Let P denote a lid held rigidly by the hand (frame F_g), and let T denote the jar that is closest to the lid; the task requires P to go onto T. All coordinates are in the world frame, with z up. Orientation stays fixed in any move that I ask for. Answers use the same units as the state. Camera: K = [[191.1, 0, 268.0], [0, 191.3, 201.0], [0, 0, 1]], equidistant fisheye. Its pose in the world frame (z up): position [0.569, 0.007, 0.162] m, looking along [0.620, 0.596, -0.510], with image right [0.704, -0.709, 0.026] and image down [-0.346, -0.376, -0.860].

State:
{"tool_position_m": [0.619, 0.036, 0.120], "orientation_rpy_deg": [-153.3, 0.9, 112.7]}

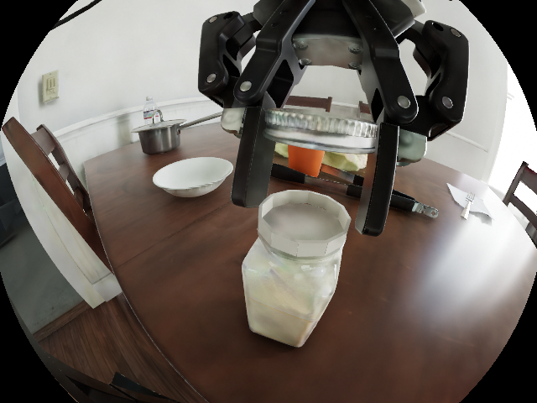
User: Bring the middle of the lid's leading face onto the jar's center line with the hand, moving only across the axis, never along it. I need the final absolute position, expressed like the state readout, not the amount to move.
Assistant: [0.610, 0.033, 0.120]
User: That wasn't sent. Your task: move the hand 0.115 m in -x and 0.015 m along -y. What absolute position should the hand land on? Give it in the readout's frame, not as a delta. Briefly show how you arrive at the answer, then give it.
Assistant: Now at [0.619, 0.036, 0.120]
Move by [-0.115, -0.015, 0.000]
x: 0.619 - 0.115 = 0.504
y: 0.036 - 0.015 = 0.021
z: 0.120 + 0.000 = 0.120
=> [0.504, 0.021, 0.120]
